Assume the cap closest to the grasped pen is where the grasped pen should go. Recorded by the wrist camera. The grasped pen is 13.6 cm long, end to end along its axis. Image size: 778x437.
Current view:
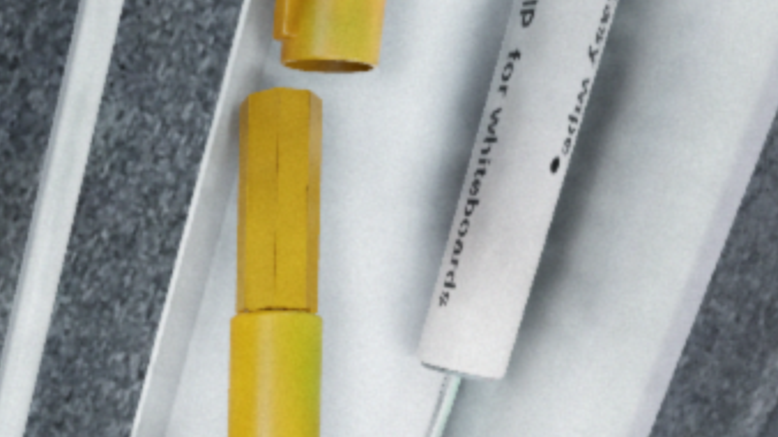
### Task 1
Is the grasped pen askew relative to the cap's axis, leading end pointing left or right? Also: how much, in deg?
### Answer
5° left
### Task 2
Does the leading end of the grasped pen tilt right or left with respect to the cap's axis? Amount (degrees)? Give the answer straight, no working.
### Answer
5° left
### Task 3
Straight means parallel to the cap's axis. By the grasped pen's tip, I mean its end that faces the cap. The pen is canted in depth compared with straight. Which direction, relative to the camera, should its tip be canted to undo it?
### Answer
Toward the camera
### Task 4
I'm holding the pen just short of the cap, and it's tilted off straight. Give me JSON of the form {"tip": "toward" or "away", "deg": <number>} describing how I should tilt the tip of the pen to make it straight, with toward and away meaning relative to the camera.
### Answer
{"tip": "toward", "deg": 15}
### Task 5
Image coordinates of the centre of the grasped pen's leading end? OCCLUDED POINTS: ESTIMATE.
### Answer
(281, 102)
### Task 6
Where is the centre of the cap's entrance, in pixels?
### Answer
(328, 66)
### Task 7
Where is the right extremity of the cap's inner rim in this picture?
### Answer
(374, 68)
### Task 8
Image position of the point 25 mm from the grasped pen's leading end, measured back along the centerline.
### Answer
(277, 250)
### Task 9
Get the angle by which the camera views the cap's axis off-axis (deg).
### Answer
82
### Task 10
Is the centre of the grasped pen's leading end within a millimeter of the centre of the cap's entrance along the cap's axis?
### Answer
no
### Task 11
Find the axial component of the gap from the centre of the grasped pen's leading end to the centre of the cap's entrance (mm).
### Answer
6.0
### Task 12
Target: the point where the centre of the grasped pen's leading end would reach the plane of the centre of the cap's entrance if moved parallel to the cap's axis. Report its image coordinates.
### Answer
(284, 64)
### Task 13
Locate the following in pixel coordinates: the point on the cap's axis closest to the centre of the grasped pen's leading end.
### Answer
(324, 104)
